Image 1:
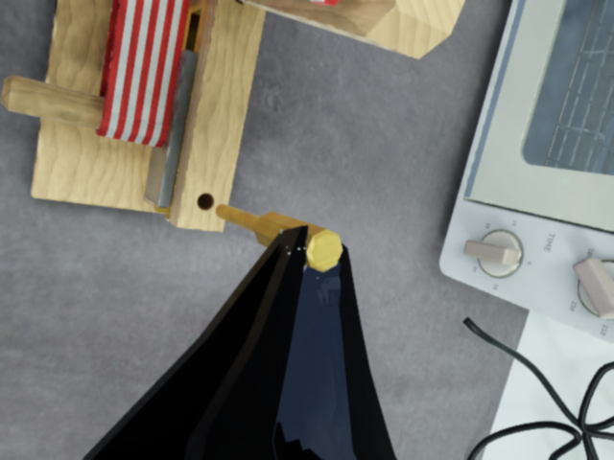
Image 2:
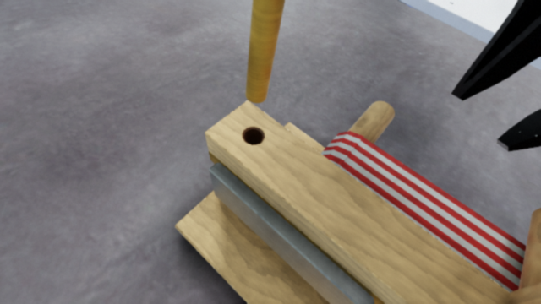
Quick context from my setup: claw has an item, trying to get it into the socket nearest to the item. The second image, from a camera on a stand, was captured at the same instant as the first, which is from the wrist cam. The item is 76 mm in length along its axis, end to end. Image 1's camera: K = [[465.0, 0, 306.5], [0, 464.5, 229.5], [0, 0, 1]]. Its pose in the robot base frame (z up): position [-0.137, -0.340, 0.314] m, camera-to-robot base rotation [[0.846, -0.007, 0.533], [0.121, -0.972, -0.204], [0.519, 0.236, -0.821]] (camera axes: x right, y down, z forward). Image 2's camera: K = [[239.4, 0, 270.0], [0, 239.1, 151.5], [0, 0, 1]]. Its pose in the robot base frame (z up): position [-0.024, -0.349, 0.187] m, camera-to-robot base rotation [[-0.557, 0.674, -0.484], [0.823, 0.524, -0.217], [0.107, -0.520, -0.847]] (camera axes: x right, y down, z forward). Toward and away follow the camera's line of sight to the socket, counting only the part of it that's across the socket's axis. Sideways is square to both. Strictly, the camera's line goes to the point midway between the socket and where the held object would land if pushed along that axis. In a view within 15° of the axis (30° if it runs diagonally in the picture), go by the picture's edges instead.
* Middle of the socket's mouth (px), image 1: [205, 201]
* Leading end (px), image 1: [221, 210]
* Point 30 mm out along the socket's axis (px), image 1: [232, 216]
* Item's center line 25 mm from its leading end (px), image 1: [247, 220]
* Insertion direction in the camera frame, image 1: [-0.52, -0.24, 0.82]
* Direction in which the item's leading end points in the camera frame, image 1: [-0.54, -0.18, 0.82]
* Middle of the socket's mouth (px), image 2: [253, 135]
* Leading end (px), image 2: [255, 98]
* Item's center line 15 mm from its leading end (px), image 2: [261, 54]
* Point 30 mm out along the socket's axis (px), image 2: [259, 64]
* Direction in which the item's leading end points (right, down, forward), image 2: [-0.14, 0.48, 0.86]
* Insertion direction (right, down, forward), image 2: [-0.11, 0.52, 0.85]
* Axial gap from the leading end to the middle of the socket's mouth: 18.2 mm
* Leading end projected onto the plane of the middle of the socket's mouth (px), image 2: [252, 135]
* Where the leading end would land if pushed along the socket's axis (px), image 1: [206, 202]
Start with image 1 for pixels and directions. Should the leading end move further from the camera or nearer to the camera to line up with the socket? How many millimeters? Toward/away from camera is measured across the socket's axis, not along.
0.2 mm nearer
